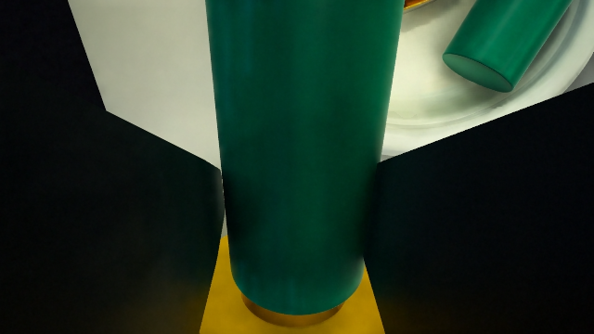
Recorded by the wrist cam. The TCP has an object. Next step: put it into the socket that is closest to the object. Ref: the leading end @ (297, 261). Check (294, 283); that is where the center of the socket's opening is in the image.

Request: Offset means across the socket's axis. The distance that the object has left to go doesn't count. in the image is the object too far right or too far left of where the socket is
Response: too far right

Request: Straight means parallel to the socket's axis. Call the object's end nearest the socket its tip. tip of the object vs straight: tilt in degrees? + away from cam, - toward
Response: +5°

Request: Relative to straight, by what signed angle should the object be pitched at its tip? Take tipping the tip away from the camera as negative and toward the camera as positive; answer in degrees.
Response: +5°

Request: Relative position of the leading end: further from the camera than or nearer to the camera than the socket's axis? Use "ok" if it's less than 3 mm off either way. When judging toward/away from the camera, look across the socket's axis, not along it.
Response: Nearer

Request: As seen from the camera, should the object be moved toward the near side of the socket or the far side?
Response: far

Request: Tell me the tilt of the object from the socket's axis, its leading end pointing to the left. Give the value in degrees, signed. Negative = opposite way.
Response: 0

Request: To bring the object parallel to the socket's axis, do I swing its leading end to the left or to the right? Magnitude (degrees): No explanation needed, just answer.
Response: 0 degrees
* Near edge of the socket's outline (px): (292, 327)
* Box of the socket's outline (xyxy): [240, 249, 347, 327]
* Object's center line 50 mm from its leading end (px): (303, 28)
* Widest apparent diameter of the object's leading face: 133 px
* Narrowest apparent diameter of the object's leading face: 97 px
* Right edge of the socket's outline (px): (347, 285)
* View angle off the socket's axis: 47 degrees
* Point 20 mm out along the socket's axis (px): (295, 229)
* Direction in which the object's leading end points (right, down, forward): [-0.02, 0.85, 0.52]
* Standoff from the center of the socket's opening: 26.3 mm
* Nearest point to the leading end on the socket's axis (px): (295, 209)
